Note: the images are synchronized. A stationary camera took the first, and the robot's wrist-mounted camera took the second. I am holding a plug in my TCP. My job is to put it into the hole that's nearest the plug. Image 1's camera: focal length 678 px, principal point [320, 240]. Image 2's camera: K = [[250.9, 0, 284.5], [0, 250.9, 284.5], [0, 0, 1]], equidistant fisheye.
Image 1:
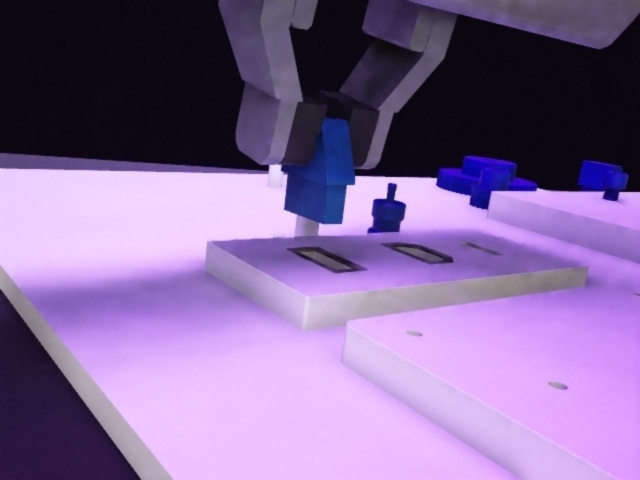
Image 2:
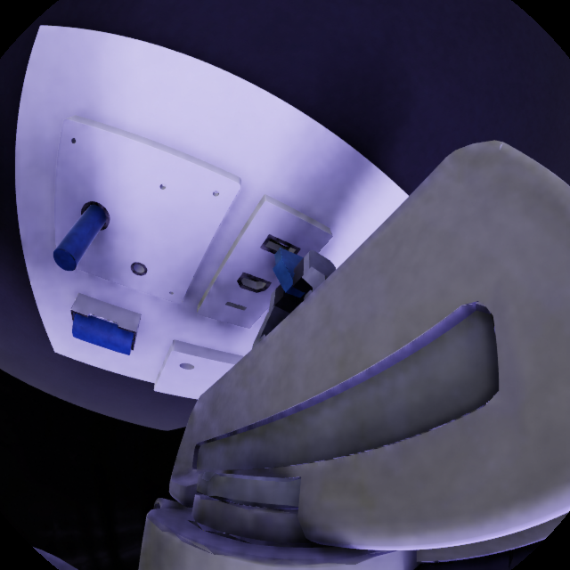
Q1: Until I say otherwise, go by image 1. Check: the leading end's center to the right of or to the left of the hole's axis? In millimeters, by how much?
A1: Left, 5.1 mm
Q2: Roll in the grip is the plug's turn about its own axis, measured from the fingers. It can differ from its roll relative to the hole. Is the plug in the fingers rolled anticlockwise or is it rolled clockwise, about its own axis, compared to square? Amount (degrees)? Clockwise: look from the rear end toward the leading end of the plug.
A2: Anticlockwise, 1°
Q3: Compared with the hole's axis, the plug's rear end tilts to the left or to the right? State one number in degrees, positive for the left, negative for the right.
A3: +1
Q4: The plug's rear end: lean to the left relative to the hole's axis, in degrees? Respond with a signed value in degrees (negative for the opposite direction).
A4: +1
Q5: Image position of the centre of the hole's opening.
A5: [325, 258]
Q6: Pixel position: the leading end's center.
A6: [312, 216]
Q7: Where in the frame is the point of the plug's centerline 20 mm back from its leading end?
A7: [320, 143]
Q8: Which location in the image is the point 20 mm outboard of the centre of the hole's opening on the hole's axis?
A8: [334, 188]
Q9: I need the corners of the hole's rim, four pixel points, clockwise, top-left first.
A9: [294, 250], [315, 248], [357, 268], [336, 270]
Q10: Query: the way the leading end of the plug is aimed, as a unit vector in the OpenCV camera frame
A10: [-0.11, 0.97, 0.22]
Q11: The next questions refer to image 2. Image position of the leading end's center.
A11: [290, 256]
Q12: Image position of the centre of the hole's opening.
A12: [280, 248]
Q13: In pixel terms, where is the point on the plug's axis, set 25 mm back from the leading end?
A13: [296, 287]
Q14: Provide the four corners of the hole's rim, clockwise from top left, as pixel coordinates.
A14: [270, 238], [296, 249], [290, 257], [264, 246]
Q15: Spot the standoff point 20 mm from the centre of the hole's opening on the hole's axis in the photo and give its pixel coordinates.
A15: [284, 269]
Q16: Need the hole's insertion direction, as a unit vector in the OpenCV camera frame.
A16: [-0.11, -0.73, 0.67]
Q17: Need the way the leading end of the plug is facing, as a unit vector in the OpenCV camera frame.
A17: [-0.12, -0.73, 0.67]
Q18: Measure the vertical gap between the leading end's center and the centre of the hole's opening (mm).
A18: 11.6 mm
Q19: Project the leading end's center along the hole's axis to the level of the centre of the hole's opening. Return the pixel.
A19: [288, 244]
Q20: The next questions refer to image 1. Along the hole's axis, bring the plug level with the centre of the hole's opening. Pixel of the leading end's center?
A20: [307, 257]
